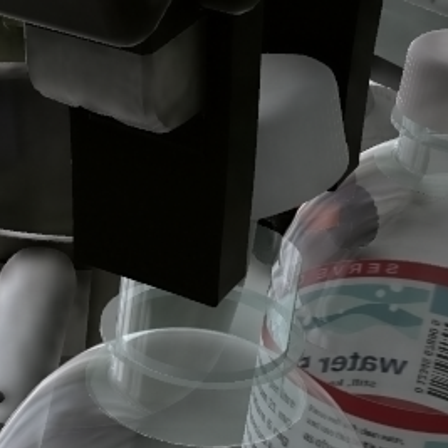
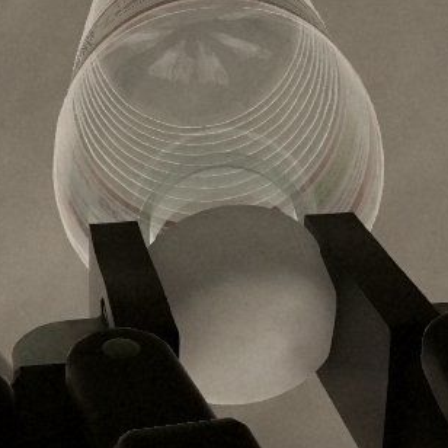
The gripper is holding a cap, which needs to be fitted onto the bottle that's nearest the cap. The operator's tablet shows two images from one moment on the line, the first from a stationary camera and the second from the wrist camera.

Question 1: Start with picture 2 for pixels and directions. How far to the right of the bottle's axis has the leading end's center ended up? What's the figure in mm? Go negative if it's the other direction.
0
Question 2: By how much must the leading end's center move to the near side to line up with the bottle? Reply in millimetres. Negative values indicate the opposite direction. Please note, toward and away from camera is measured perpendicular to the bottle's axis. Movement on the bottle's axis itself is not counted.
-2
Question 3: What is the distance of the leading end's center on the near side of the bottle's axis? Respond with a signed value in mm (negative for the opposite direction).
2
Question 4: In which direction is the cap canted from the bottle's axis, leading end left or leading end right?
Left
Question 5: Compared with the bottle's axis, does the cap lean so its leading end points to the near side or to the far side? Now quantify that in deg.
15.6° to the near side
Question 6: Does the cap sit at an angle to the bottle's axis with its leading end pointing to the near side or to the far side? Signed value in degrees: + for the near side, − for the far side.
15.6
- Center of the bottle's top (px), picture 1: (203,326)
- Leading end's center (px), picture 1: (240,175)
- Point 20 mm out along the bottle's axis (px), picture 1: (221,191)
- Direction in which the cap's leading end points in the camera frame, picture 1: [0.23, 0.80, 0.56]
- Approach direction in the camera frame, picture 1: [-0.06, 0.81, 0.59]
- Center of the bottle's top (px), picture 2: (224,238)
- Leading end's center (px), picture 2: (228,284)
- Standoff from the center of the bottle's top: 23 mm
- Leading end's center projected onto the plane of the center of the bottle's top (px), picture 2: (219,226)
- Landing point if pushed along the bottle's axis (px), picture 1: (218,328)
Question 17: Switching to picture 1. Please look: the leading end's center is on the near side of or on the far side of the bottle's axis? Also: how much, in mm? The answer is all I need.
0 mm
